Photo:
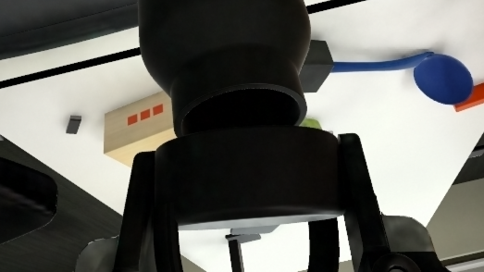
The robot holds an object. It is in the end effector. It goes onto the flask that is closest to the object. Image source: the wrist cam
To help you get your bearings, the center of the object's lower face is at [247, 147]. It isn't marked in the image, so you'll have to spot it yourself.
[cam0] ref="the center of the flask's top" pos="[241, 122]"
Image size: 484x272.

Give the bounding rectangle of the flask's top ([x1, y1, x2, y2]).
[173, 83, 307, 153]
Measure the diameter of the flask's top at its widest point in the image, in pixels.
135
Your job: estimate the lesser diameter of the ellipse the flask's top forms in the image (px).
65
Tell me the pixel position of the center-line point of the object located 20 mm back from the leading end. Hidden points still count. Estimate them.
[251, 210]
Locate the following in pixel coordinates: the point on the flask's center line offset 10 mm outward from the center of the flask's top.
[245, 145]
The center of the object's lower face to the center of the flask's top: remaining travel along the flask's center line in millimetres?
18.0 mm
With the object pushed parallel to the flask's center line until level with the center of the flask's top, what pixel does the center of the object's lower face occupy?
[238, 102]
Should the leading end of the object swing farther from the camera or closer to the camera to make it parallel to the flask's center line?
farther
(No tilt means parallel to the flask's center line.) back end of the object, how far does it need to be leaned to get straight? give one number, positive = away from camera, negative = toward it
-13°
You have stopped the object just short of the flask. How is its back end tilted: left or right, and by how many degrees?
Left, 6°
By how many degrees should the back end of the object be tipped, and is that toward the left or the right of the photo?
6°, toward the right.
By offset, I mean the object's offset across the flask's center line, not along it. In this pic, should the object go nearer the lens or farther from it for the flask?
Farther
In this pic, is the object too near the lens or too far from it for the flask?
Too near
